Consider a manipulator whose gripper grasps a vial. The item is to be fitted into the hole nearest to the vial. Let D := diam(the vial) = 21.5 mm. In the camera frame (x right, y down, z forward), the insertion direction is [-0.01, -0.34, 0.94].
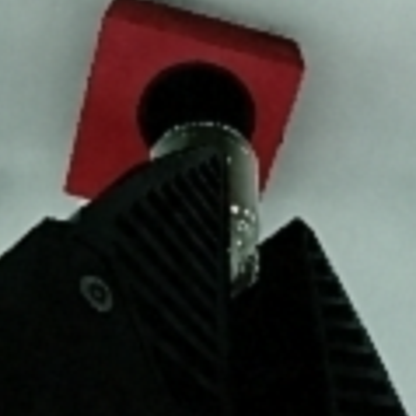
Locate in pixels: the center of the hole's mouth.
[196, 117]
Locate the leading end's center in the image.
[203, 165]
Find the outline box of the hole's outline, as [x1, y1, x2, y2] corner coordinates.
[144, 68, 248, 164]
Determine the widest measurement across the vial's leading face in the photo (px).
109
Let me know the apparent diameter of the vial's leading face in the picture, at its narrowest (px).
84
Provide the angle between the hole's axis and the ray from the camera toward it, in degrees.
21.8
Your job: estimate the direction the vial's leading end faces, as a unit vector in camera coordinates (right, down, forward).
[-0.01, -0.55, 0.84]
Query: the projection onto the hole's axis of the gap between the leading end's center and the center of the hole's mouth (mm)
17.0
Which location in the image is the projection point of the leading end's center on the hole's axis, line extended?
[193, 149]
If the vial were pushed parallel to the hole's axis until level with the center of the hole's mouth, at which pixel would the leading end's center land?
[205, 132]
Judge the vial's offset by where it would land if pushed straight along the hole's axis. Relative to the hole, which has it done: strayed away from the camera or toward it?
away
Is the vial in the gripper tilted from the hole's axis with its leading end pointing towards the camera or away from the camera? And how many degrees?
13.5° towards
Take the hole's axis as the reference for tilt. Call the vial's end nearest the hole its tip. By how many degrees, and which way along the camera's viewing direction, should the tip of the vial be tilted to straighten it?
13.5° away from the camera
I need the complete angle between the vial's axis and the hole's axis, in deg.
13.5
